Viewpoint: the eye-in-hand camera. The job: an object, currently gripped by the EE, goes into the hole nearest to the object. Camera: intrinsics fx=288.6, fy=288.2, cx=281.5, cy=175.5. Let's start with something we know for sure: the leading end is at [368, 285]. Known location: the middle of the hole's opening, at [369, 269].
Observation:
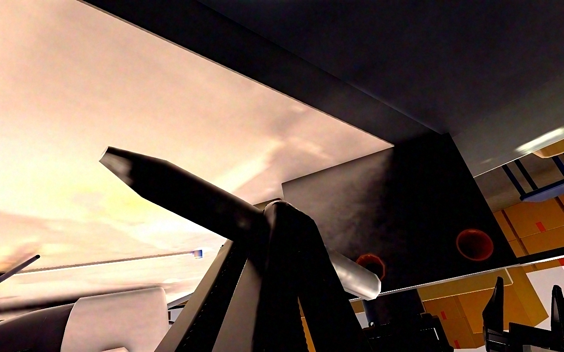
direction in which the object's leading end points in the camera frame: [0.66, 0.47, 0.59]

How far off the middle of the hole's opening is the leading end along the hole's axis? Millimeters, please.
Unclear from nearly end-on: probably 12 to 26 mm. A side view would help.
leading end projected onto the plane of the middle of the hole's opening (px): [371, 287]

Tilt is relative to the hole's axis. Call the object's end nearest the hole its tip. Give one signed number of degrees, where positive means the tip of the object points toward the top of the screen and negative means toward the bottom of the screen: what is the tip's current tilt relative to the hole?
-11

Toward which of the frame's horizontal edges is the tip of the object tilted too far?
Toward the bottom edge

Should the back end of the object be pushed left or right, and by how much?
Right, 21°

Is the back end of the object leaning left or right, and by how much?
Left, 21°

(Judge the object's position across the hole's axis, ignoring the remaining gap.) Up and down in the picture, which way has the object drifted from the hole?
Down

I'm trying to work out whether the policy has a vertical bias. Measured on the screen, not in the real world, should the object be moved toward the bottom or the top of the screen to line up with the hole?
Top
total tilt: 24 degrees
